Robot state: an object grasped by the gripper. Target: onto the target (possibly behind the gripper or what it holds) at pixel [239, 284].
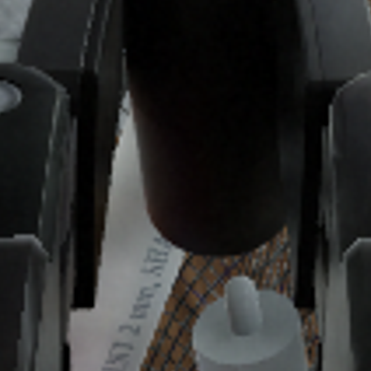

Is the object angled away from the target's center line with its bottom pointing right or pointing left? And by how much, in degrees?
Left, 1°
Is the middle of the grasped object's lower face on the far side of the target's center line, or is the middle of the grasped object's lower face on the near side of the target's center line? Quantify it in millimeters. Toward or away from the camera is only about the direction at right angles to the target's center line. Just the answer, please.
Near side, 2.1 mm
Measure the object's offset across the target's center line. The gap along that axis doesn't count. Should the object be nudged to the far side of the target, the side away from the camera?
Yes
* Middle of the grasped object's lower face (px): x=222, y=189
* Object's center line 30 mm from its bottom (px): x=199, y=11
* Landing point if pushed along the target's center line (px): x=241, y=298
